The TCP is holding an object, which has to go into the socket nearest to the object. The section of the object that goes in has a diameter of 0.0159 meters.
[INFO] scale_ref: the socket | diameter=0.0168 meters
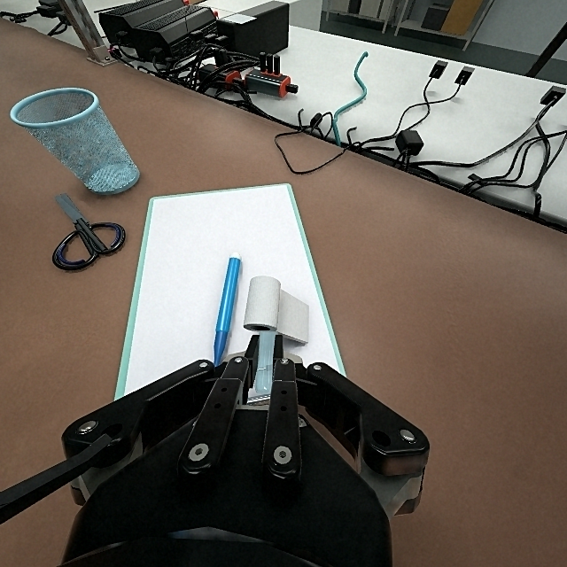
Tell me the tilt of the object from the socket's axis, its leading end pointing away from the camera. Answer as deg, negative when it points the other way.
-8
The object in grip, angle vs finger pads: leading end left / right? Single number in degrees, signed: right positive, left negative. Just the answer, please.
1
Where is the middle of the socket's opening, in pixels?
(260, 328)
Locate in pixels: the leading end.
(268, 331)
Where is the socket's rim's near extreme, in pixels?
(260, 325)
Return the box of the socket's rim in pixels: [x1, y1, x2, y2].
[250, 325, 270, 330]
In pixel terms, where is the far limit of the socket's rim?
(260, 330)
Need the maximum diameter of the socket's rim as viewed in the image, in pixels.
20 px
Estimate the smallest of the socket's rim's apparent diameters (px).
5 px
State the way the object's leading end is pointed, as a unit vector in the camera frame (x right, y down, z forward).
[0.05, -0.95, 0.32]
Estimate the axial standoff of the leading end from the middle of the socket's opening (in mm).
2.0 mm
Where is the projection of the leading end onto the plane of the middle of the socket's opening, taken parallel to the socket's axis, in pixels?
(268, 329)
